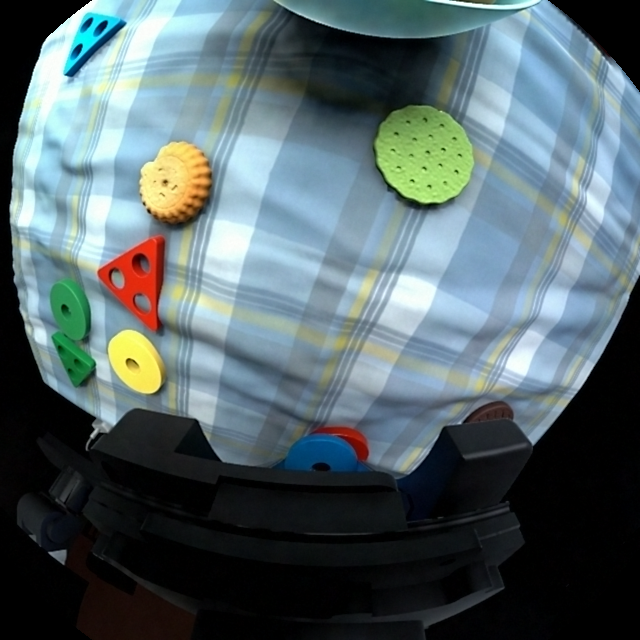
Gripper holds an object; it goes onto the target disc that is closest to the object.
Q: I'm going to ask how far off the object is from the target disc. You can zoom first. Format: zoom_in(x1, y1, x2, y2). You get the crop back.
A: zoom_in(200, 340, 380, 520)
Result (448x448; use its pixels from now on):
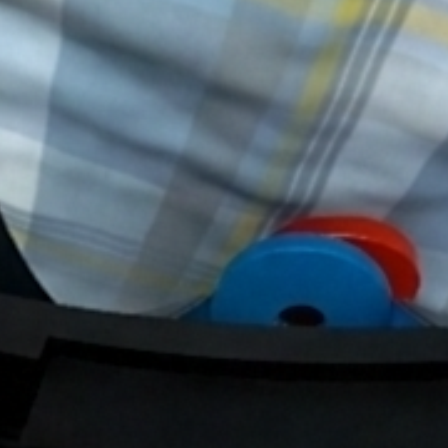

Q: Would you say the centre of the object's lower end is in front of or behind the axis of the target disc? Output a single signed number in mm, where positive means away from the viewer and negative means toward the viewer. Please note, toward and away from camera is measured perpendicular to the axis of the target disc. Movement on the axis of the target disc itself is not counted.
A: -7.6

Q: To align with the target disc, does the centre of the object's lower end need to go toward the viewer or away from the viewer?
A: Away

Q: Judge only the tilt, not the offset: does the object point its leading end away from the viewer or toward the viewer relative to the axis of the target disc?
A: Away

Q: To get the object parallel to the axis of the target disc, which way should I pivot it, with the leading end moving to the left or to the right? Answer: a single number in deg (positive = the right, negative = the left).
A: +1
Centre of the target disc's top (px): (337, 287)
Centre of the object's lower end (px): (301, 308)
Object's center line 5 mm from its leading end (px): (301, 319)
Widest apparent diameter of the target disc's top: 168 px
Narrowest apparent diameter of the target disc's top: 94 px
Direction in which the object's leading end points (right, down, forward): [0.03, -0.06, 1.00]
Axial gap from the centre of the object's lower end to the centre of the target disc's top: 12.5 mm
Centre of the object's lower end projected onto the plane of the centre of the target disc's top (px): (304, 270)
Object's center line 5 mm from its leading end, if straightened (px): (300, 324)
